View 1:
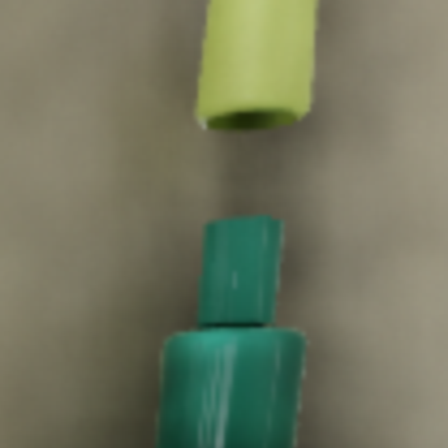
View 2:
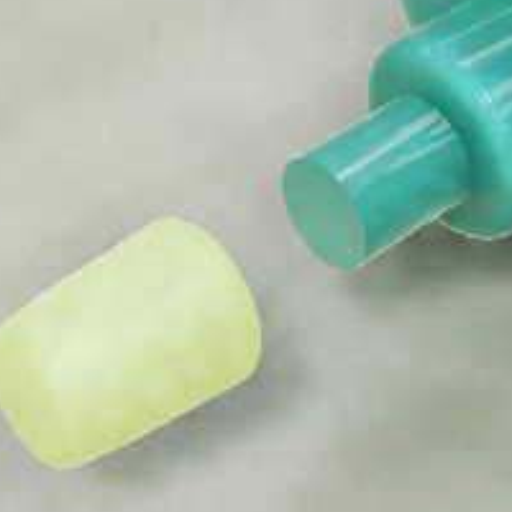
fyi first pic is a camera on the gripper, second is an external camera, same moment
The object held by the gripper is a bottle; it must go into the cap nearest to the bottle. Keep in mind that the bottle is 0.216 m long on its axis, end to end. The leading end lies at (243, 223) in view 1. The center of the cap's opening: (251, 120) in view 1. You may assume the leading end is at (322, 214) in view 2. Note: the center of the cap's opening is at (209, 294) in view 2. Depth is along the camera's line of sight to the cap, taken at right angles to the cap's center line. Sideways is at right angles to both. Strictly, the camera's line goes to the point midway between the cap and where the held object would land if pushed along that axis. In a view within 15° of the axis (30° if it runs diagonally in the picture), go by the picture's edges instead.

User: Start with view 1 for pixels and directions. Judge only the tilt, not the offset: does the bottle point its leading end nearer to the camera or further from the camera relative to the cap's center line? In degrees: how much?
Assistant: Further, 1°

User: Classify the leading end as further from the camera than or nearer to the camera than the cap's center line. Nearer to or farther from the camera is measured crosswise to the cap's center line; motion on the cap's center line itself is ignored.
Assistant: Nearer
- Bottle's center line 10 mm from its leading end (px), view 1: (234, 324)
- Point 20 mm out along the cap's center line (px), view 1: (232, 327)
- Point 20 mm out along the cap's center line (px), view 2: (424, 169)
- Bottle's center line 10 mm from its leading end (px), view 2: (426, 151)
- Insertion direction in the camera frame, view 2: [-0.75, 0.35, -0.56]
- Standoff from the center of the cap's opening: 10 mm
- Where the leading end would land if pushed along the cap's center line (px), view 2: (212, 277)
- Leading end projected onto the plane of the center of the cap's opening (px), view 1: (253, 117)
